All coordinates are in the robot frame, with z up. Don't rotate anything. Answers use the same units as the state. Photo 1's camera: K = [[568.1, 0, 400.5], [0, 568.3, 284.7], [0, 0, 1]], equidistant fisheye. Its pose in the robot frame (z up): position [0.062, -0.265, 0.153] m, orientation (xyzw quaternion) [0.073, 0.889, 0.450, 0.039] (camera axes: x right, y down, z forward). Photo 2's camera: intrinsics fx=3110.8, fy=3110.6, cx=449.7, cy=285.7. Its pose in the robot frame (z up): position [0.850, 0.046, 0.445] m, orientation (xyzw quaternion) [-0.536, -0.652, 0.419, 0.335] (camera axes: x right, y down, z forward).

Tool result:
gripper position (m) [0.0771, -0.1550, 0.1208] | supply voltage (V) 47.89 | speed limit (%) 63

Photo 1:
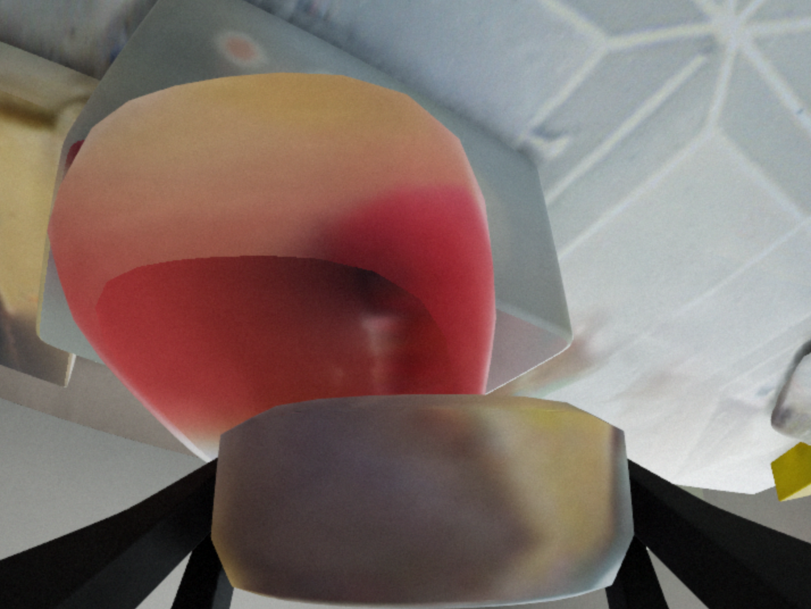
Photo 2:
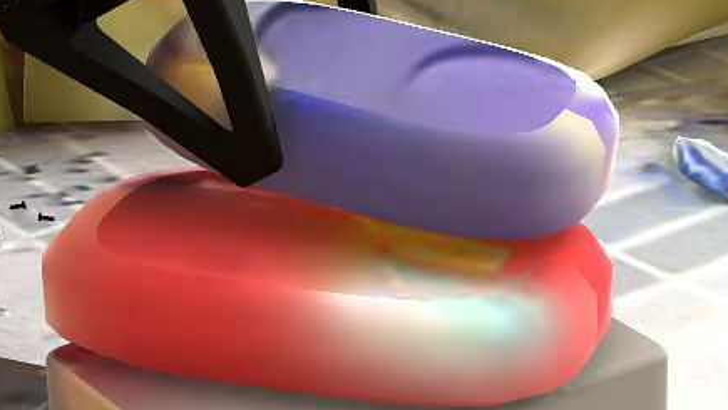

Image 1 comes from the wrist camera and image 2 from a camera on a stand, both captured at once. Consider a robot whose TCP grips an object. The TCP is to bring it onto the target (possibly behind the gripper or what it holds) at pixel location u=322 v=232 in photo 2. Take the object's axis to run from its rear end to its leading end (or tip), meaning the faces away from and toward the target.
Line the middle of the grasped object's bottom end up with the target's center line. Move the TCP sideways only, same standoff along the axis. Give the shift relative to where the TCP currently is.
[0.0267, -0.0079, 0.0000]

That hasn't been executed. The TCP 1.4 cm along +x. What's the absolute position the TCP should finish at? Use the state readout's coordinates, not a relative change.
[0.0911, -0.1550, 0.1208]
